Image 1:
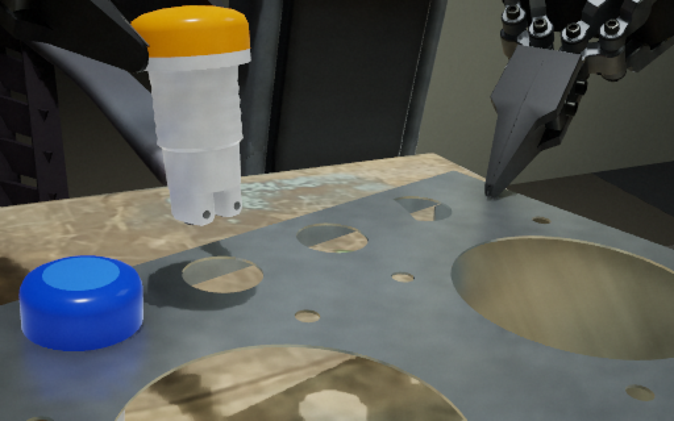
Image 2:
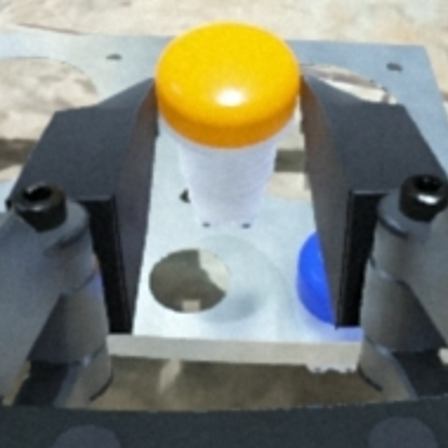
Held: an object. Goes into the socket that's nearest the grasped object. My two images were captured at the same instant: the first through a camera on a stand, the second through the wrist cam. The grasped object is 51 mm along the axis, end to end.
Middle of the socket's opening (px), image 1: (223, 273)
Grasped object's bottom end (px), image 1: (208, 218)
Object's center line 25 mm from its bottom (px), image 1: (198, 118)
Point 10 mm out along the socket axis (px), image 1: (223, 239)
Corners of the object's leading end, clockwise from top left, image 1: (171, 221), (215, 208), (244, 215), (199, 229)
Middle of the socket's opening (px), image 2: (189, 279)
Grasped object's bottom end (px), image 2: (226, 211)
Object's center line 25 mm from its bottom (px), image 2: (227, 145)
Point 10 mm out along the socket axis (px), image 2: (187, 255)
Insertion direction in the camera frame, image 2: [-0.02, 0.77, 0.64]
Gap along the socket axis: 20.2 mm
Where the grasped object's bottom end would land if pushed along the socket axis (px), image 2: (227, 264)
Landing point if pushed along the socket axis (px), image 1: (206, 291)
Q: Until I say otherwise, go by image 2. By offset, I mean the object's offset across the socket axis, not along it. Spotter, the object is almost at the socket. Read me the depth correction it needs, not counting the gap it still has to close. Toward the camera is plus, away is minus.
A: +4.7 mm
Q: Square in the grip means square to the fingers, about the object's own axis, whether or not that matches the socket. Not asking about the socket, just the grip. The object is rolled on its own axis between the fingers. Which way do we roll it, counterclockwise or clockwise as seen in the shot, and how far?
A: Counterclockwise, 3°
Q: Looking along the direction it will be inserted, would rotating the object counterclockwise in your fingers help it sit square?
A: Yes
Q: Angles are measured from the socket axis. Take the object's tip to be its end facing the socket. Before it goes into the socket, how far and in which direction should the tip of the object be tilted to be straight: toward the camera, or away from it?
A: 9° toward the camera
